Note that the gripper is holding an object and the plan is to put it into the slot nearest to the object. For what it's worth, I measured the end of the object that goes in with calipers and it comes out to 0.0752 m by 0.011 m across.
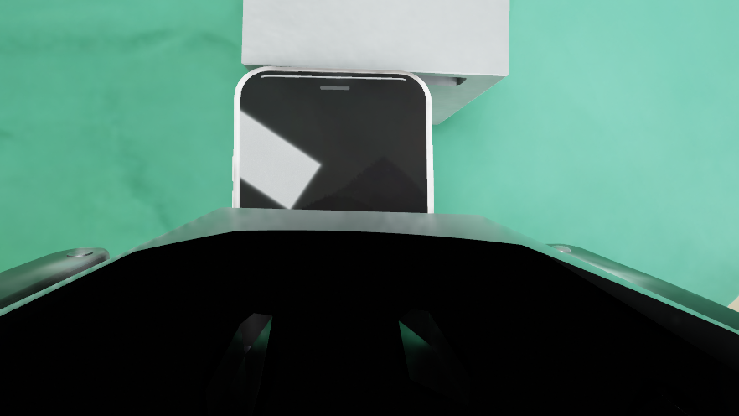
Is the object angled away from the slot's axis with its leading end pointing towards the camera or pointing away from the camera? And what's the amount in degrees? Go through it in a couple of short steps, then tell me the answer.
If it were straight, the object would be seen about 72° from end-on
It's seen about 71° from end-on
Its tail end leans 72 - 71 = 1° towards the camera, so its leading end points away from the camera
Answer: Away, 1 degree

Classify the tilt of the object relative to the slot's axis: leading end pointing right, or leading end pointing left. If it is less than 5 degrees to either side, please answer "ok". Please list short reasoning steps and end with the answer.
Leading end at (335, 71)
30 mm back along its center line: (335, 147)
If it were straight, that would be at (333, 147)
The difference has a component of 1.6 px right
At about 2.6 px/mm, that's 1.6 / 2.6 = 0.6 mm
Its tail end leans asin(0.6 / 30) = 1° that way, so its leading end points left
Answer: ok

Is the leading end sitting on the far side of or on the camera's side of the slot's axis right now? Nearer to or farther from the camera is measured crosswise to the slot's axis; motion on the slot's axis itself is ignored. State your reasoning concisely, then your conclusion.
Leading end at (335, 71), slot at (374, 78)
Gap along the axis ≈ 1.2 mm
Pushed straight in, it lands at (335, 68)
Its miss has a component of 8.9 px towards the camera
Scale that way ≈ 0.79 px/mm
Offset = 8.9 / 0.79 = 11.3 mm
Answer: Camera's side
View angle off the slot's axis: 73 degrees
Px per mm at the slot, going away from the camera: 0.7
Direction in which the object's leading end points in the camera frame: [0.00, -1.00, 0.04]
